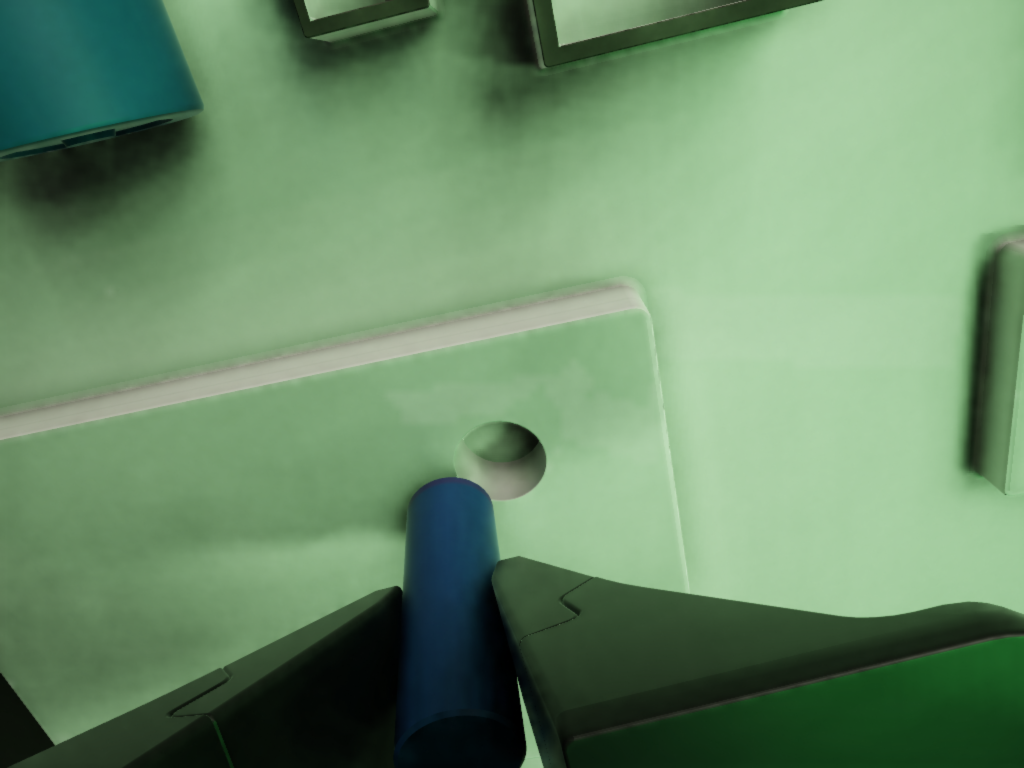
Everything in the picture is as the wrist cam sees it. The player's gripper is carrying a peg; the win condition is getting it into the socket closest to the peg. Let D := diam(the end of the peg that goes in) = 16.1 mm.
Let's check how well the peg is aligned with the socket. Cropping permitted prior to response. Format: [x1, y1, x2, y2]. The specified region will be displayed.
[180, 228, 720, 768]
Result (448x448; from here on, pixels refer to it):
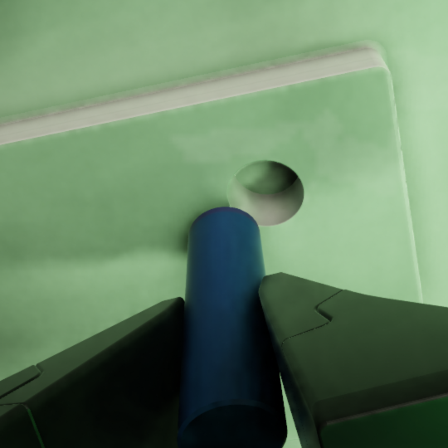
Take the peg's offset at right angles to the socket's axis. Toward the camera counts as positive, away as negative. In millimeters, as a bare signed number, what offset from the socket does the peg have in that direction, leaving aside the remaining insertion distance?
-10.3
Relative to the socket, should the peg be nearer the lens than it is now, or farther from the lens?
Nearer
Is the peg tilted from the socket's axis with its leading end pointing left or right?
Left
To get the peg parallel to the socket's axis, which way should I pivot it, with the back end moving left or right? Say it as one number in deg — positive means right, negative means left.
-6.0
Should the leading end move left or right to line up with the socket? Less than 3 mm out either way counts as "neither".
Right
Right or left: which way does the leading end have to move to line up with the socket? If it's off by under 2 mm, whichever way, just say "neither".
Right
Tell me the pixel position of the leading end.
(224, 235)
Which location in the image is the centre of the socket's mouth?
(265, 194)
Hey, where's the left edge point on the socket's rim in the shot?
(227, 191)
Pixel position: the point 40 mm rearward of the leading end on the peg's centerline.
(229, 384)
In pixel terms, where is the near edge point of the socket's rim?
(269, 161)
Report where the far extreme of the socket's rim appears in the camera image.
(262, 226)
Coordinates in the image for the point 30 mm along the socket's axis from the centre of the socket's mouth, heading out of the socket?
(262, 286)
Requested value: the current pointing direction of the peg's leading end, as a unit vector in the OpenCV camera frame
[-0.10, -0.42, 0.90]
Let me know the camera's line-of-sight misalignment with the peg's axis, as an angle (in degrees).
35.9 degrees
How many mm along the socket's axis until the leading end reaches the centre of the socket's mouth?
2.2 mm
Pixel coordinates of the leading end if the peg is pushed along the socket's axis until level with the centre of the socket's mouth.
(225, 229)
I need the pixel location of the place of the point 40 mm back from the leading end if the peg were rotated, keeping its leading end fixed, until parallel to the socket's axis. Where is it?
(203, 384)
